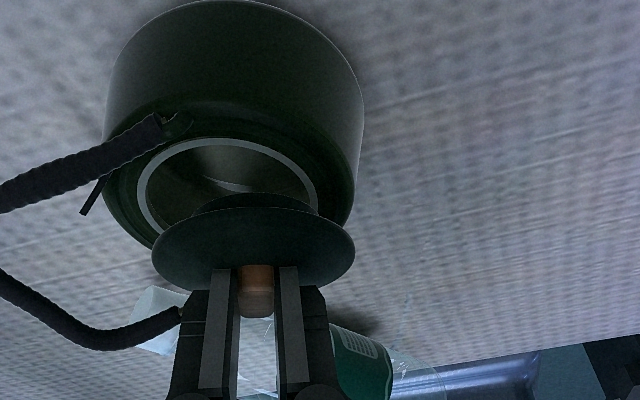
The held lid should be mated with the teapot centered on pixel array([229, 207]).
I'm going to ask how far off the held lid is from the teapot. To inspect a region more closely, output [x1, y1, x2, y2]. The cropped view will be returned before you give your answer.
[50, 60, 390, 400]
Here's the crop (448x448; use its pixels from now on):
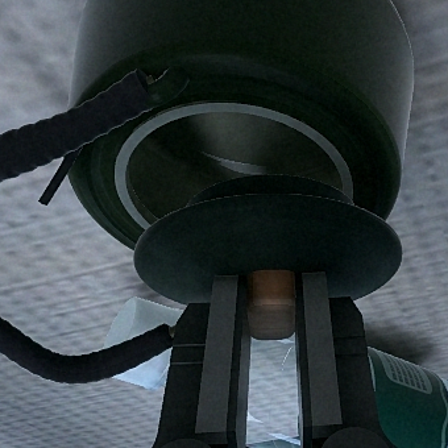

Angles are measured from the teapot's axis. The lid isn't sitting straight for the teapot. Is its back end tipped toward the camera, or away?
Away

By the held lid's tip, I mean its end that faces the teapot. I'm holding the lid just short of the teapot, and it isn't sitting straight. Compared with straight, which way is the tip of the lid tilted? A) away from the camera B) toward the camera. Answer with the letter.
B

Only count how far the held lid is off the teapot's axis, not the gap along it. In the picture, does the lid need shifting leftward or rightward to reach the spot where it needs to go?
It needs shifting leftward.

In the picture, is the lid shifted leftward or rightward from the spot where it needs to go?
It's shifted rightward.
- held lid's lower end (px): (271, 219)
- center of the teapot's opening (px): (236, 194)
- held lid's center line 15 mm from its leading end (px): (271, 276)
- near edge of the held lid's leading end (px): (280, 173)
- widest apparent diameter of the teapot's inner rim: 220 px
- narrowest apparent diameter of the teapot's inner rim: 144 px
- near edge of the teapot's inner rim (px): (242, 113)
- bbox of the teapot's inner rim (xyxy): [125, 112, 343, 257]
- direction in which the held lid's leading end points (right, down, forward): [-0.07, -0.85, 0.52]
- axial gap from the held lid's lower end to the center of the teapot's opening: 8.5 mm
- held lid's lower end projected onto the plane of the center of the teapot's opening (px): (273, 194)
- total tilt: 11.9 degrees
